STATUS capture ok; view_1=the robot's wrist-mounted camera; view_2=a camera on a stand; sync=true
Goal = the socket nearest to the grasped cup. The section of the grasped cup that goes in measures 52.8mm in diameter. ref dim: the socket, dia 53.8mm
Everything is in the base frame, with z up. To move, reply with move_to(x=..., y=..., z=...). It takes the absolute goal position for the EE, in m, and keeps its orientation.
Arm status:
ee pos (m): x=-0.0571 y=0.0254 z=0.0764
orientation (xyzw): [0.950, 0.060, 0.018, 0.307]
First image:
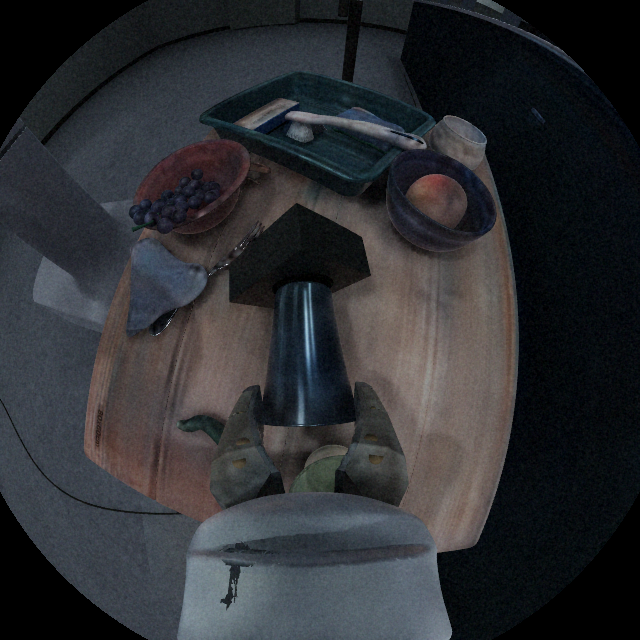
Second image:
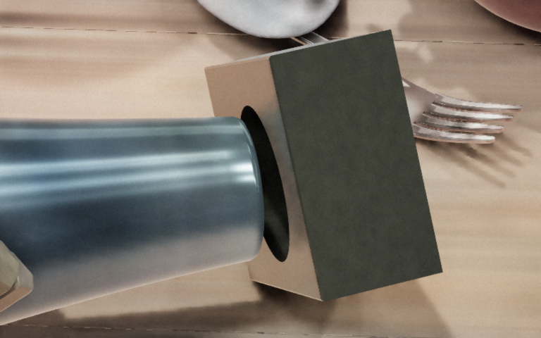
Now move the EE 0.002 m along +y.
move_to(x=-0.0571, y=0.0274, z=0.0764)
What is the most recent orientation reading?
[0.950, 0.060, 0.018, 0.307]
